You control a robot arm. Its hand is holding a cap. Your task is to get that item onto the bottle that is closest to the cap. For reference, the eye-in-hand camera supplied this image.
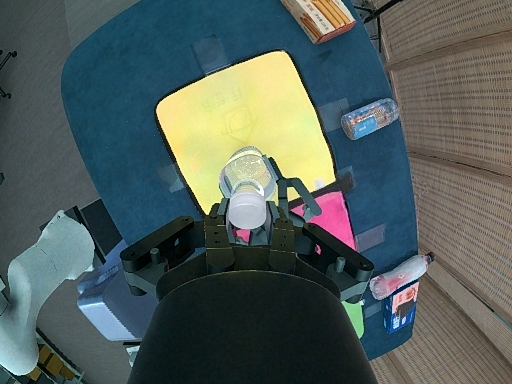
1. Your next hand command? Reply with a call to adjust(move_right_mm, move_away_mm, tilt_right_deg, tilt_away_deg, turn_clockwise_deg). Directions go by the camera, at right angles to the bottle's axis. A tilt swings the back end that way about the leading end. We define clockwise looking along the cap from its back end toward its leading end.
adjust(-0.4, -1.9, 1, -25, 0)
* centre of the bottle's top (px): (247, 198)
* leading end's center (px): (247, 203)
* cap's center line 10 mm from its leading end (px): (247, 211)
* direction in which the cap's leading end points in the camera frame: [-0.01, -0.66, 0.75]

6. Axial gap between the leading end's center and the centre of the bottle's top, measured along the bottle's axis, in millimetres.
Can't tell exactly from this far: about 1 to 22 mm. A closer look would settle it.
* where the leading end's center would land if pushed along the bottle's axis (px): (247, 200)
